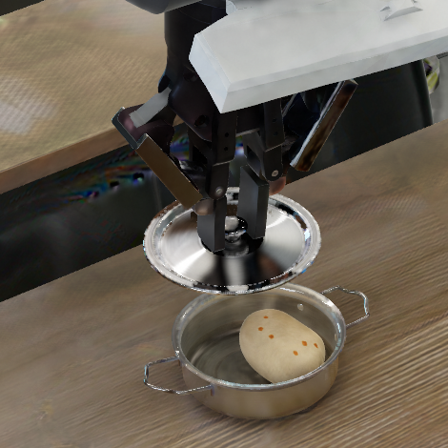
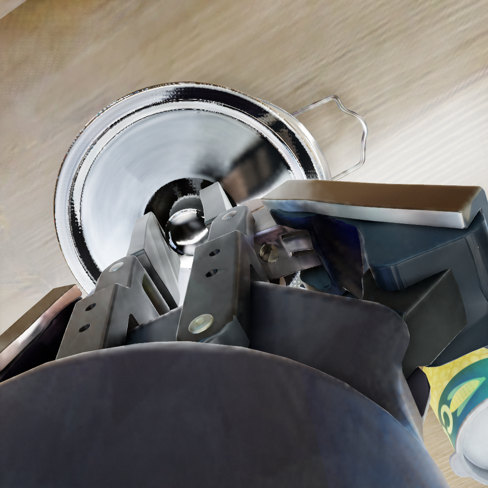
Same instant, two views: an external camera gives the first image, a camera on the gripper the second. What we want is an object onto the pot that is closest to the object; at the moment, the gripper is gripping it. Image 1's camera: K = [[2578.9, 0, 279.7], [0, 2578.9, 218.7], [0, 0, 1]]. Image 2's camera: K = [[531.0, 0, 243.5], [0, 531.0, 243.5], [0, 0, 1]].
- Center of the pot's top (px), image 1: [258, 331]
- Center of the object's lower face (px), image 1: [232, 243]
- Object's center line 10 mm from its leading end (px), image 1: [231, 229]
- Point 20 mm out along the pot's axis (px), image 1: [257, 303]
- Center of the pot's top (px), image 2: [228, 202]
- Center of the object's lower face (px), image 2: [192, 221]
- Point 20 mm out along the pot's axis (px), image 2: [228, 216]
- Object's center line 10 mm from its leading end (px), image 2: [191, 231]
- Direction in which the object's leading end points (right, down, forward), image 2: [-0.03, -0.38, 0.92]
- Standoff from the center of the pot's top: 55 mm
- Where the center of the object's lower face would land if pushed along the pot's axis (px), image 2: [201, 181]
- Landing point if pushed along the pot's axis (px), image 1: [235, 322]
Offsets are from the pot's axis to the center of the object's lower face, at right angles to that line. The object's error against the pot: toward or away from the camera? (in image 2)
Toward
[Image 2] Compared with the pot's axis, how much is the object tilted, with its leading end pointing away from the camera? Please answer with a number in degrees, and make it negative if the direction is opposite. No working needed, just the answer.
-1
